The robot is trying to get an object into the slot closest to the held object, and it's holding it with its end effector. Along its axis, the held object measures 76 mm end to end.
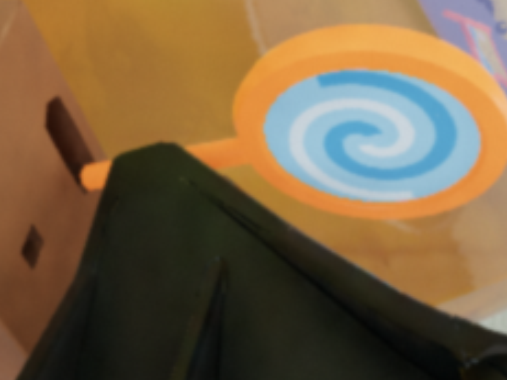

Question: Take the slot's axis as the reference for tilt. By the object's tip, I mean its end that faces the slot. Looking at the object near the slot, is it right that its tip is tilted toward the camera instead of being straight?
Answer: No

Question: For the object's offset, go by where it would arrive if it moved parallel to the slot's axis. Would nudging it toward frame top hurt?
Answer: No

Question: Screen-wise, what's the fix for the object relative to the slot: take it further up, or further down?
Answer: Take it further up on the screen.

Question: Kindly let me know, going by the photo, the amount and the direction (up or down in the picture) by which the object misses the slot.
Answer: Down, 5.6 mm

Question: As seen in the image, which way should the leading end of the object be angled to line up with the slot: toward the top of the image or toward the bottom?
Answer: top

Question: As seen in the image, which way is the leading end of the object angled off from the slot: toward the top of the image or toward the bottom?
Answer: bottom

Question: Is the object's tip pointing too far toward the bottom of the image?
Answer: Yes
